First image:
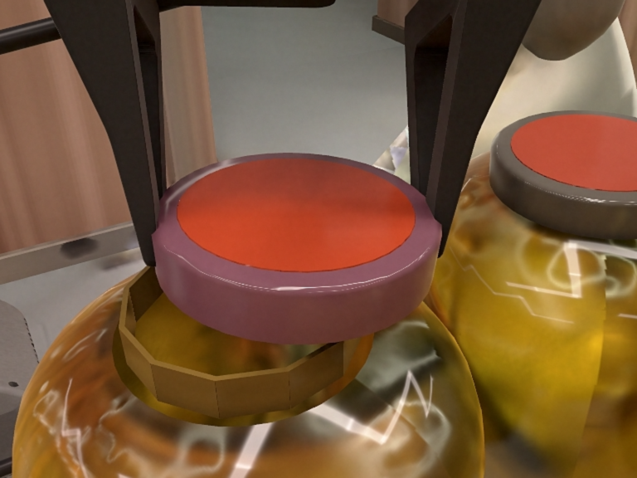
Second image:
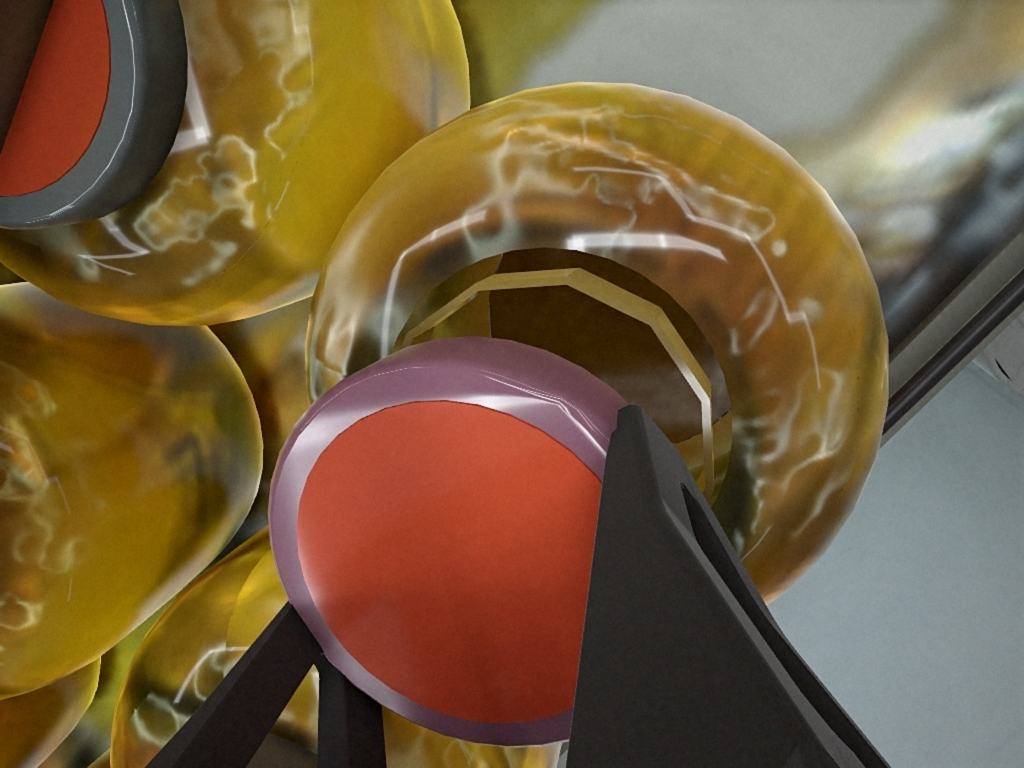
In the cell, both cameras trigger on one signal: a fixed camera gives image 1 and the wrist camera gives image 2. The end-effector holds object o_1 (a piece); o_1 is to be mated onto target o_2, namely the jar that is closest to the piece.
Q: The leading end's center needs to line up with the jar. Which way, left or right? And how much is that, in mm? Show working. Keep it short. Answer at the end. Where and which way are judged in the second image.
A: Leading end at (487, 528), jar at (536, 448)
Gap along the axis ≈ 4.8 mm
Pushed straight on, it lands at (495, 517)
Its miss has a component of 41.6 px left
Scale that way ≈ 5.33 px/mm
Offset = 41.6 / 5.33 = 7.8 mm
=> 7.8 mm right
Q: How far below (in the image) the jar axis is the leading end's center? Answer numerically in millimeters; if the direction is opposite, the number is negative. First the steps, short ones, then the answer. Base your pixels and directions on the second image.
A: Leading end at (487, 528), jar at (536, 448)
Gap along the axis ≈ 4.8 mm
Pushed straight on, it lands at (495, 517)
Its miss has a component of 72.9 px down in the image
Scale that way ≈ 5.08 px/mm
Offset = 72.9 / 5.08 = 14.4 mm
=> 14.4
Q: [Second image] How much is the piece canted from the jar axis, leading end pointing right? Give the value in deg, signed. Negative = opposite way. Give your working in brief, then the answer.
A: Leading end at (487, 528)
10 mm back along its center line: (469, 556)
If it were straight, that would be at (471, 554)
The difference has a component of 2.0 px left
At about 5.7 px/mm, that's 2.0 / 5.7 = 0.4 mm
Its back end leans asin(0.4 / 10) = 2° that way, so its leading end points right
=> 2
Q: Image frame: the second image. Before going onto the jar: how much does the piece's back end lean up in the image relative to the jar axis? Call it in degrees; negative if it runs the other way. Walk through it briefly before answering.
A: Leading end at (487, 528)
10 mm back along its center line: (469, 556)
If it were straight, that would be at (471, 554)
The difference has a component of 2.9 px down in the image
At about 5.35 px/mm, that's 2.9 / 5.35 = 0.5 mm
Its back end leans asin(0.5 / 10) = 3° that way, so its leading end points up in the image
=> -3
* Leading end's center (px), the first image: (295, 256)
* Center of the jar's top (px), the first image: (242, 293)
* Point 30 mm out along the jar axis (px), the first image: (233, 190)
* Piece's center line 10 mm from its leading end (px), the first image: (296, 223)
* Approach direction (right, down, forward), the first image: [0.01, 0.84, 0.54]
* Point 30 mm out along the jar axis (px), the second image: (490, 519)
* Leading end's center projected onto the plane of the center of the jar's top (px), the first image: (296, 271)
